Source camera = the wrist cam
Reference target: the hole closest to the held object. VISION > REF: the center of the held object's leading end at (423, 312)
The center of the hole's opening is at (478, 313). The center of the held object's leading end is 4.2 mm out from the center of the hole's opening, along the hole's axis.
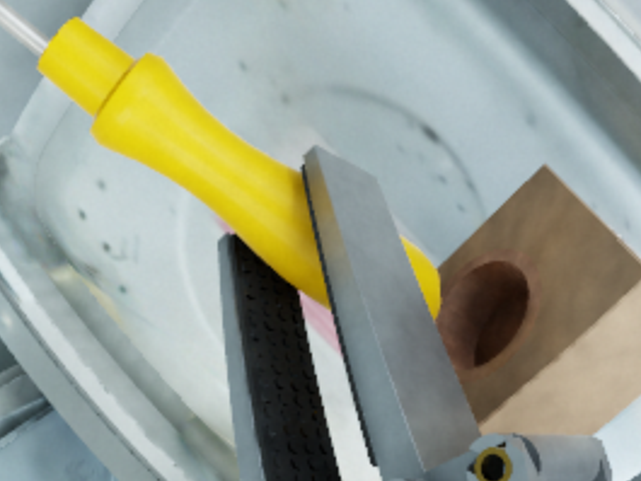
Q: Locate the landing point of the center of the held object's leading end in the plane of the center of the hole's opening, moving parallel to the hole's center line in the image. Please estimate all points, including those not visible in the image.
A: (432, 318)

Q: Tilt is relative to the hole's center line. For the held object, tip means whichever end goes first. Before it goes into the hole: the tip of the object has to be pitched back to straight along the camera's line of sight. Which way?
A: Away from the lens

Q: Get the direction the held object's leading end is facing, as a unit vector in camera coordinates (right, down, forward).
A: [0.68, 0.54, 0.50]

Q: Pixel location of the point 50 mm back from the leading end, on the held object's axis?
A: (286, 219)

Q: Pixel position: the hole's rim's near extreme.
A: (515, 335)

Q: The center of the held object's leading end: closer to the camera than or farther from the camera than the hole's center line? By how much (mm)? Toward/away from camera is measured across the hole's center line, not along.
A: Farther, 16.3 mm

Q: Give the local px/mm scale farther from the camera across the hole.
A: 2.3

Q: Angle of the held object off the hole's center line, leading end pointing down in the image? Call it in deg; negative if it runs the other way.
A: 0
